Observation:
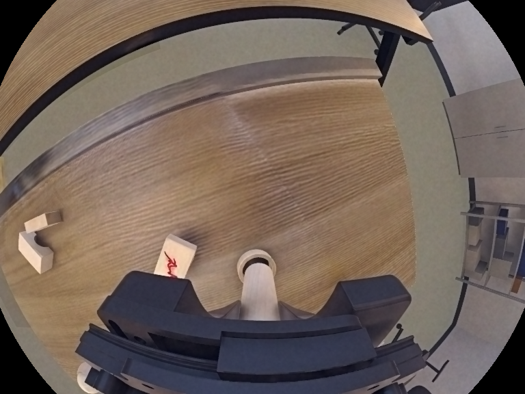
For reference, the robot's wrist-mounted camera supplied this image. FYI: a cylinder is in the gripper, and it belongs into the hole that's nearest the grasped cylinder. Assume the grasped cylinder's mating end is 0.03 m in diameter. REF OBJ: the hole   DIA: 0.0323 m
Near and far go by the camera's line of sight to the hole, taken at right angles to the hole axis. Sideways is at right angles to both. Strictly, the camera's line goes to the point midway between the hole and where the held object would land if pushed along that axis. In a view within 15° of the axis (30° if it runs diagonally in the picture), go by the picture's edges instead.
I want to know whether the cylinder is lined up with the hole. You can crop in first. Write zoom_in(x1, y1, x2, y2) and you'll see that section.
zoom_in(220, 230, 330, 340)
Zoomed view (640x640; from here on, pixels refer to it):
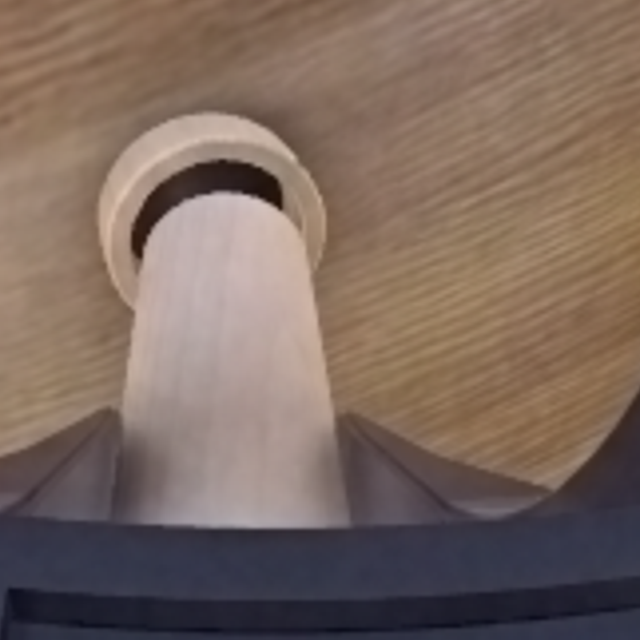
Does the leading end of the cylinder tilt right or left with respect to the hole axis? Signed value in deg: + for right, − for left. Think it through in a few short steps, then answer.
Leading end at x=225, y=266
50 mm back along its center line: x=226, y=423
If it were straight, that would be at x=296, y=408
The difference has a component of 69.1 px left
At about 6.99 px/mm, that's 69.1 / 6.99 = 9.9 mm
Its rear end leans asin(9.9 / 50) = 11° that way, so its leading end points right
Answer: +11
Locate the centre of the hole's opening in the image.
x=218, y=241
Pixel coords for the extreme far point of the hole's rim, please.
x=252, y=310
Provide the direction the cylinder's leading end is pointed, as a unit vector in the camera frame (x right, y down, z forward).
[-0.02, -0.09, 1.00]
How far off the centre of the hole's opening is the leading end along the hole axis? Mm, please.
7.0 mm
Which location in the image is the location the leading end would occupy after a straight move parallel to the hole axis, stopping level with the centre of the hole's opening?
x=217, y=250
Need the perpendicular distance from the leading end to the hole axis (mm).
1.9
